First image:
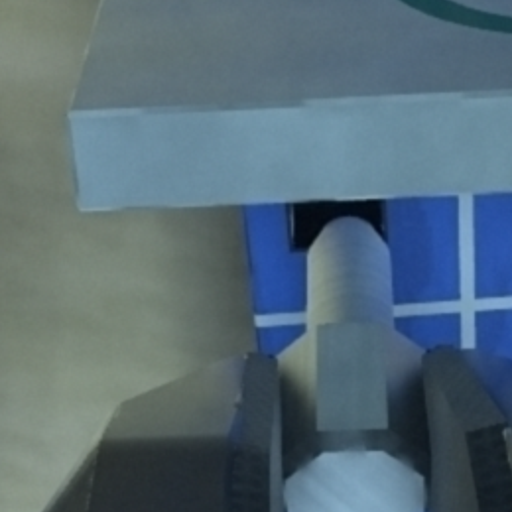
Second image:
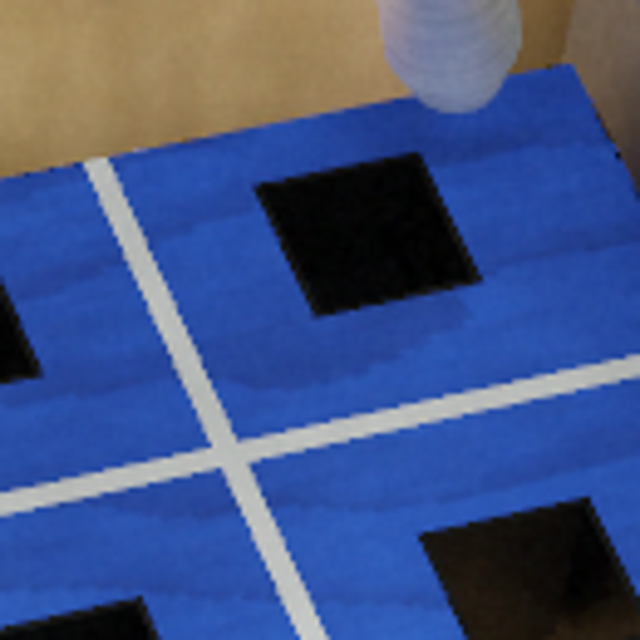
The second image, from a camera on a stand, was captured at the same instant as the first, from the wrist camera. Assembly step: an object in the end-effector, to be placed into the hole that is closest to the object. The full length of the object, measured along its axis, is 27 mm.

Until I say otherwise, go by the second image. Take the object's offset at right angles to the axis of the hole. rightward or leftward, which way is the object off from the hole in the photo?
rightward
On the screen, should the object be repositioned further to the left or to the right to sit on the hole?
It should be repositioned further to the left.
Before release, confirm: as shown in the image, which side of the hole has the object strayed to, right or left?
Right
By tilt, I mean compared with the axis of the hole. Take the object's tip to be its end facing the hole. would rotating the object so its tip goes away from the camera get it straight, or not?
no
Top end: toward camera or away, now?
toward
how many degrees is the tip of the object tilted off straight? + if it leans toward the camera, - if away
-4°
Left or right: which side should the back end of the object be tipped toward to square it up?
Right
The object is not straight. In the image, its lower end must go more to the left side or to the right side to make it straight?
left
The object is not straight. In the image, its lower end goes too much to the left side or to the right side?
right
